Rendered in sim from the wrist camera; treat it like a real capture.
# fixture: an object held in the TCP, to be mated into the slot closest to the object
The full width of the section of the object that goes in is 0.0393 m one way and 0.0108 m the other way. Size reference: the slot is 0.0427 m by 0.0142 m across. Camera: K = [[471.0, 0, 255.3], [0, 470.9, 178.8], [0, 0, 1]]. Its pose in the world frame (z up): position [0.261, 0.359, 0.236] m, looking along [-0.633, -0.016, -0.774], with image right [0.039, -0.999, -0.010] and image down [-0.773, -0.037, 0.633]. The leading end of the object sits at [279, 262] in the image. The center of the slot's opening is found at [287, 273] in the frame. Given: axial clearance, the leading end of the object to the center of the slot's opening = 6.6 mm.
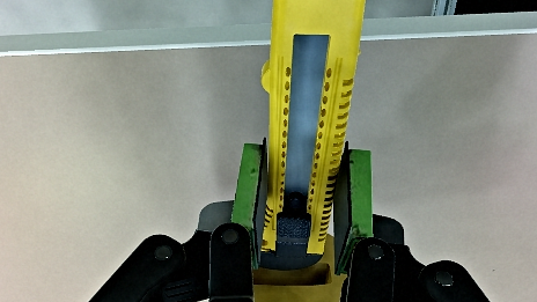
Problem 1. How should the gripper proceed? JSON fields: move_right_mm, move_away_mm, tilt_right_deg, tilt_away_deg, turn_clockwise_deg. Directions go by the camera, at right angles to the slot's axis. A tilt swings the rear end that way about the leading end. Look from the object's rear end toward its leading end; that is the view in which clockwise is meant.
{"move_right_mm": 3.8, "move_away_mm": -1.5, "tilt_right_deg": 0, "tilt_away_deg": 14, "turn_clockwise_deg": -4}
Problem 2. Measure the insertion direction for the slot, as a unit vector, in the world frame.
[-1.00, -0.06, 0.00]
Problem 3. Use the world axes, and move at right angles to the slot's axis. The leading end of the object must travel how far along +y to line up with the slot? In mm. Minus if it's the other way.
-4
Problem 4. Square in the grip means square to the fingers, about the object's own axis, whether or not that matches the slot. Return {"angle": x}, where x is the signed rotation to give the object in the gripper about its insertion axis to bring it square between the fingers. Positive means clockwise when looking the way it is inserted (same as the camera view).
{"angle": 2}
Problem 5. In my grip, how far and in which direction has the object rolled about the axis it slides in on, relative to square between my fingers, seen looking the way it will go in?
2° counterclockwise
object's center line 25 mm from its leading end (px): [280, 236]
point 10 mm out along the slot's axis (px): [287, 260]
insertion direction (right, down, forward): [0.02, 0.77, 0.63]
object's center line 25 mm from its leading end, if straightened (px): [280, 225]
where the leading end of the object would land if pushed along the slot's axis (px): [279, 271]
